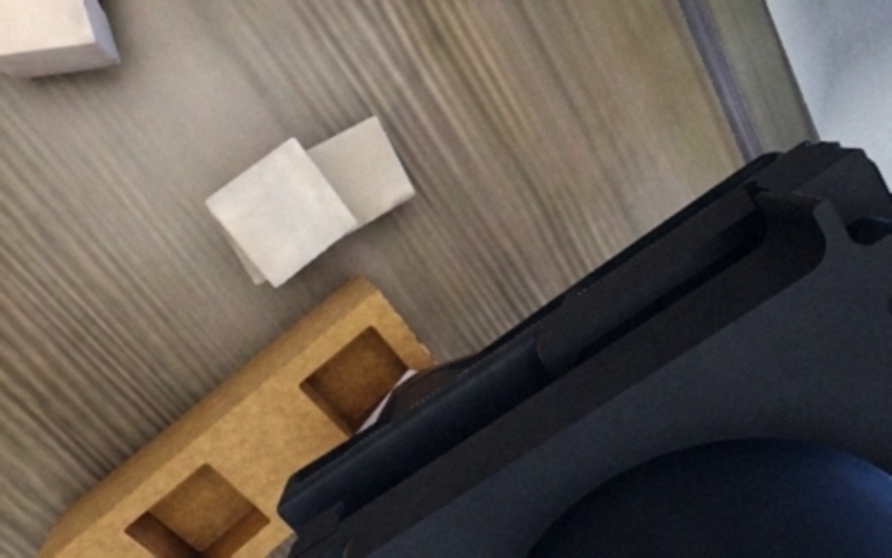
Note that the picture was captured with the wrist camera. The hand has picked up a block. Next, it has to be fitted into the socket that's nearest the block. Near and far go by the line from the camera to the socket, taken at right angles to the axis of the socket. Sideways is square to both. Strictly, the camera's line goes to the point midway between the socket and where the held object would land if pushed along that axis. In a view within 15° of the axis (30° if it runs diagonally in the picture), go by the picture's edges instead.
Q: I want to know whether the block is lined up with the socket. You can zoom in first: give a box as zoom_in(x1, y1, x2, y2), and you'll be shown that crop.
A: zoom_in(230, 228, 560, 558)
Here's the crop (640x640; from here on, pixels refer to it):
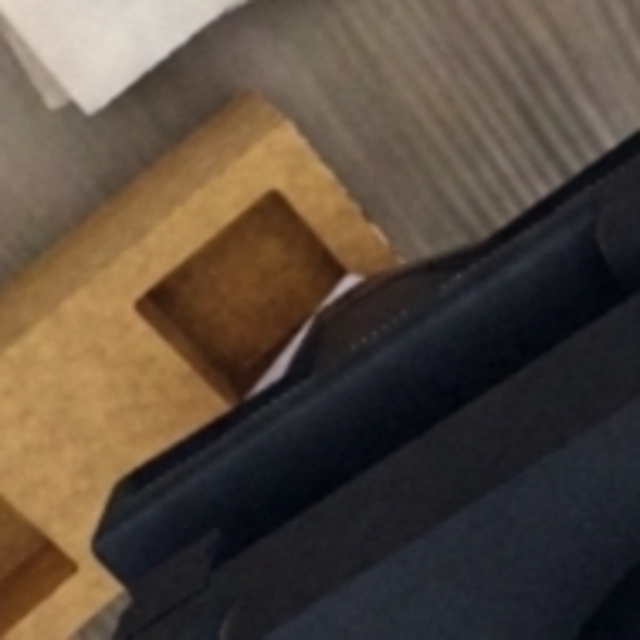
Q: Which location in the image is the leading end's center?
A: (352, 394)
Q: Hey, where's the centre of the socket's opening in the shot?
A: (259, 306)
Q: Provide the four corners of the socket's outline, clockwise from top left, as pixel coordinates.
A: (130, 304), (275, 184), (379, 308), (244, 425)
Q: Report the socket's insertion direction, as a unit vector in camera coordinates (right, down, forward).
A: [-0.33, -0.15, 0.93]
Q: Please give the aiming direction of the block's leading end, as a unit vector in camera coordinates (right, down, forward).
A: [-0.45, 0.07, 0.89]
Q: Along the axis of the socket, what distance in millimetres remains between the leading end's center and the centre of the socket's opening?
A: 8.4 mm
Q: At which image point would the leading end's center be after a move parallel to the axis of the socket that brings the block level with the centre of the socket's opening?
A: (339, 375)
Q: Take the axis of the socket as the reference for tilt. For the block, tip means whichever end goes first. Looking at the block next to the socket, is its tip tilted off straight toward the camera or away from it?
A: Its tip is tilted off away from the camera.
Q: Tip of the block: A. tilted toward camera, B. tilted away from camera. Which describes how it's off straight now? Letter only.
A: B
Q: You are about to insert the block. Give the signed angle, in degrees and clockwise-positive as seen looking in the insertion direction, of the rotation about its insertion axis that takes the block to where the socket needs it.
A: +5°
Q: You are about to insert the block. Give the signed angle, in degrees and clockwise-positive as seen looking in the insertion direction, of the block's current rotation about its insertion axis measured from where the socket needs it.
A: -5°
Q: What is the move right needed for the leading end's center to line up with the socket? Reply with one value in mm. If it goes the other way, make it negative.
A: -5.6
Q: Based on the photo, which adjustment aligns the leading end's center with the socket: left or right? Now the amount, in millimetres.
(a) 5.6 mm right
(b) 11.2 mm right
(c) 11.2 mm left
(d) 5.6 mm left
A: d
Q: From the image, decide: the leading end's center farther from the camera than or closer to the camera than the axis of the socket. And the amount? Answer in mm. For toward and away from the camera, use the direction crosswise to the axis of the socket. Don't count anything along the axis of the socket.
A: 19.1 mm farther
